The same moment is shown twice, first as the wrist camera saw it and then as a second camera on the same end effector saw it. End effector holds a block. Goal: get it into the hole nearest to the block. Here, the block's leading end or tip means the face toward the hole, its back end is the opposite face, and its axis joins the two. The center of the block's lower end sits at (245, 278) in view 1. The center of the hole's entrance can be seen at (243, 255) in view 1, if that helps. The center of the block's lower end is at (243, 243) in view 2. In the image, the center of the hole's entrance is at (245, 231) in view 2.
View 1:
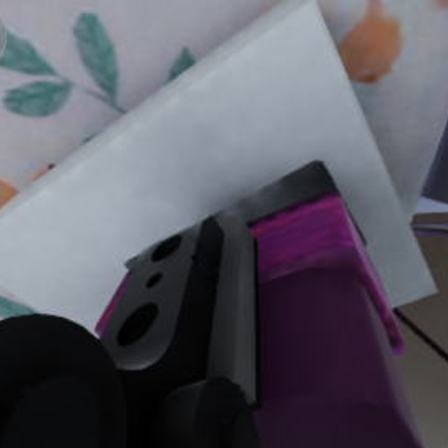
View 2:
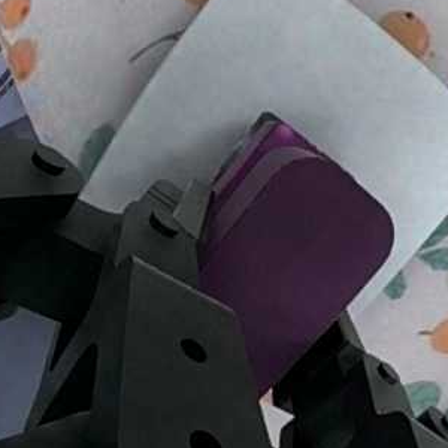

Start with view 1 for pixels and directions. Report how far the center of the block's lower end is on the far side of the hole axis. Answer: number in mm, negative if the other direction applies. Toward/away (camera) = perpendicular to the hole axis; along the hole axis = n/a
-0.4

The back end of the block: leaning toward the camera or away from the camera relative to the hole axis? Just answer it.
toward

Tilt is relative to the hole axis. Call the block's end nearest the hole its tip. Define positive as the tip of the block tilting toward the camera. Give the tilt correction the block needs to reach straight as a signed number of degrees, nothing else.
2

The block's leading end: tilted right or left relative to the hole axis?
right

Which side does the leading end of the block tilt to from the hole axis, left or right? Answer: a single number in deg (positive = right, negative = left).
8

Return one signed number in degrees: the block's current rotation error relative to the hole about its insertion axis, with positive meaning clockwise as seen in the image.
2

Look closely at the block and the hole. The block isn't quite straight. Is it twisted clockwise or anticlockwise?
clockwise

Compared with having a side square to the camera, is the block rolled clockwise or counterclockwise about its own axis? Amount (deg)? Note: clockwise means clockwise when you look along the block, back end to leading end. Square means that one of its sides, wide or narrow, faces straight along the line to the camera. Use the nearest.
35° counterclockwise
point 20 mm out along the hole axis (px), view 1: (245, 312)
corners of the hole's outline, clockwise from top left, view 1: (121, 263), (320, 156), (369, 247), (190, 322)
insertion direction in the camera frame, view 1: [0.00, -0.55, 0.84]
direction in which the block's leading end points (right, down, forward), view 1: [0.13, -0.52, 0.85]
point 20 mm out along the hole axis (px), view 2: (241, 254)
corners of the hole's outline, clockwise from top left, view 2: (265, 107), (359, 180), (230, 334), (144, 277)
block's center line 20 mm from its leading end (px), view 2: (249, 269)
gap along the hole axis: 9.3 mm
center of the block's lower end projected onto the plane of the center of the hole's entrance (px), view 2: (245, 232)
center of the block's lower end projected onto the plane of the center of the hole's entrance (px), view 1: (244, 254)
